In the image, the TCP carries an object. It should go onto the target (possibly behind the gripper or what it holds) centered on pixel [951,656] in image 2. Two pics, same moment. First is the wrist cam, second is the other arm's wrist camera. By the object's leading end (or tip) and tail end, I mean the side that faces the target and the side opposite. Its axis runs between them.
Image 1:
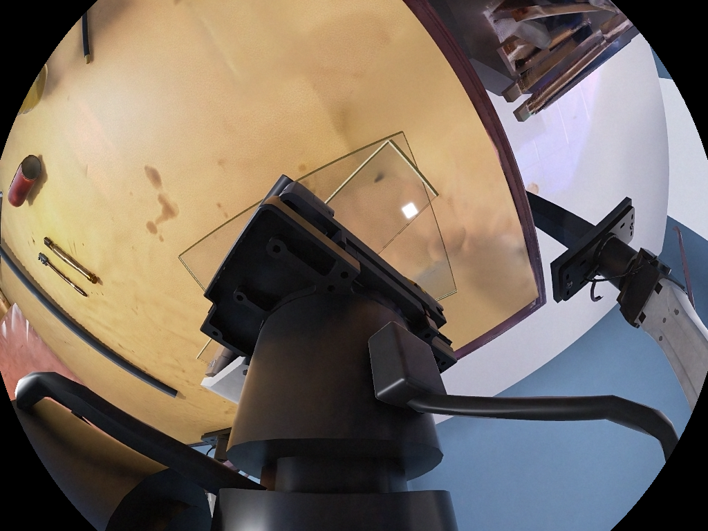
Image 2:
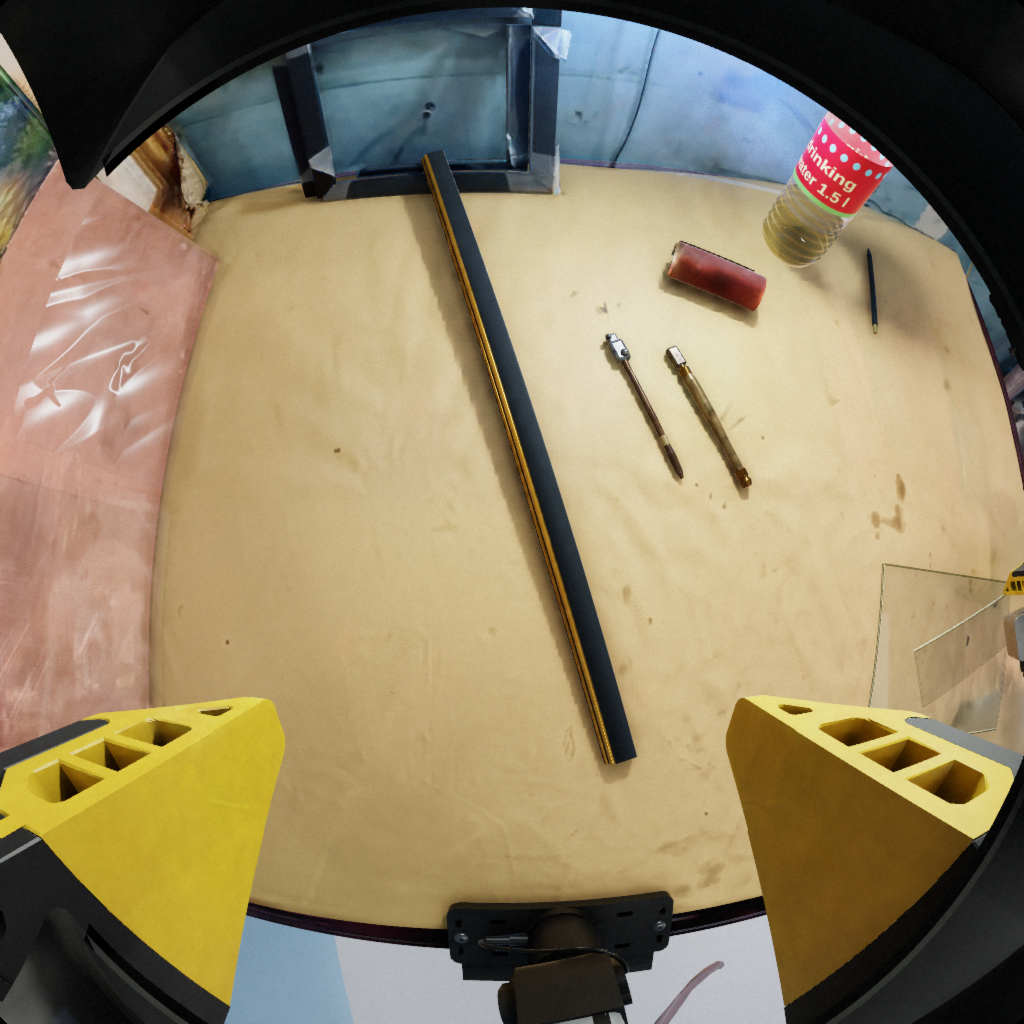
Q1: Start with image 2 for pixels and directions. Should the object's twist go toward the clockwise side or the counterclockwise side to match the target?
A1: clockwise

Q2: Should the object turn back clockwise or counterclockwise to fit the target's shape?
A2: clockwise

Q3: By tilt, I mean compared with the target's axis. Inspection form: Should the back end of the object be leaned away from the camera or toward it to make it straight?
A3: The back end should be leaned 2° toward the camera.

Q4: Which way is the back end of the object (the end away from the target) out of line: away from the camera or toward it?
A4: Away from the camera

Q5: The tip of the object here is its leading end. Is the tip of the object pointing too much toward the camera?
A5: Yes

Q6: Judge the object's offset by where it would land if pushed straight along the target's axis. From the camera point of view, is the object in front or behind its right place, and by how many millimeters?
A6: In front, 8.3 mm

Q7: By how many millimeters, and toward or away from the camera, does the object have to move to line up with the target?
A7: 8.3 mm away from the camera.

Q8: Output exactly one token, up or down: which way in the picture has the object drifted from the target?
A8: up

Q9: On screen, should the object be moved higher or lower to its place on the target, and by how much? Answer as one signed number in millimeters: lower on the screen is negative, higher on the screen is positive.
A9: -25.9 mm

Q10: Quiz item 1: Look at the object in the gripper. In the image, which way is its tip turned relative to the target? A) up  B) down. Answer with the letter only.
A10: B

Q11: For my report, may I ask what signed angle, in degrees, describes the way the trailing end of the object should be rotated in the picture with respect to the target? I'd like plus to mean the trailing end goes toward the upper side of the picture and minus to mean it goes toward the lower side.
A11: -3°
